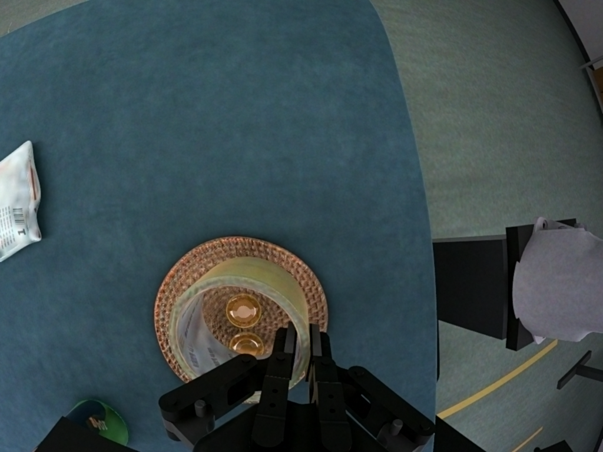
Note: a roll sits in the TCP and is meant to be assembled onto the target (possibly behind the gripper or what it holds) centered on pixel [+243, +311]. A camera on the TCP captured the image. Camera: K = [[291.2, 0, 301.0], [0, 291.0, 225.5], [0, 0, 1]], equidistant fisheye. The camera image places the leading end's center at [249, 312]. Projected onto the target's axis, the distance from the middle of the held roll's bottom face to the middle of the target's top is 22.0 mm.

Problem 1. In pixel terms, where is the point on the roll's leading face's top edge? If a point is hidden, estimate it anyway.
[247, 256]

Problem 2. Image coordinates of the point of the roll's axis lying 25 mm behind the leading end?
[243, 326]

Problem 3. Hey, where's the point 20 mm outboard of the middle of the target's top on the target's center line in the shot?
[244, 317]

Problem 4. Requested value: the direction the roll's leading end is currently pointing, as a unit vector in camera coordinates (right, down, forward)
[0.00, -0.10, 0.99]

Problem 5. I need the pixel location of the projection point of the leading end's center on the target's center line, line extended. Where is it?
[244, 317]

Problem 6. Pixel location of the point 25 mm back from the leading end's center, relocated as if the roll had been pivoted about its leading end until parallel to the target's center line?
[250, 320]

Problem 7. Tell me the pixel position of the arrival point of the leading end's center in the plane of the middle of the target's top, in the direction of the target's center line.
[248, 307]

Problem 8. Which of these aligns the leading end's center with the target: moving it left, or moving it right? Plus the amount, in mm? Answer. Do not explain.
5 mm left

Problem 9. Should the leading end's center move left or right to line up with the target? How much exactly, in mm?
5 mm left

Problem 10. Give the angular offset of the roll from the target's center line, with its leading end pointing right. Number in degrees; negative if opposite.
11

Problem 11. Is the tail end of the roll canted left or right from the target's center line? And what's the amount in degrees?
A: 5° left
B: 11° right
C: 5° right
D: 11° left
D

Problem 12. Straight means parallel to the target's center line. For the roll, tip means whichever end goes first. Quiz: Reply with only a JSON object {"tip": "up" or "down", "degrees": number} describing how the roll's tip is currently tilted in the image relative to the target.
{"tip": "up", "degrees": 10}

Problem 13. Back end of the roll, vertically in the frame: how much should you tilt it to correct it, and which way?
10°, up

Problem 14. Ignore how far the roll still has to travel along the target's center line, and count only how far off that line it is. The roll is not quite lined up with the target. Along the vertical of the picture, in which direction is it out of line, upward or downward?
Upward

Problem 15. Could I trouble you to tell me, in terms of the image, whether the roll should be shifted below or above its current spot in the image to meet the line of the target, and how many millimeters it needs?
Below, 4 mm

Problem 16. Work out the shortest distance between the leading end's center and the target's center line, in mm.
6
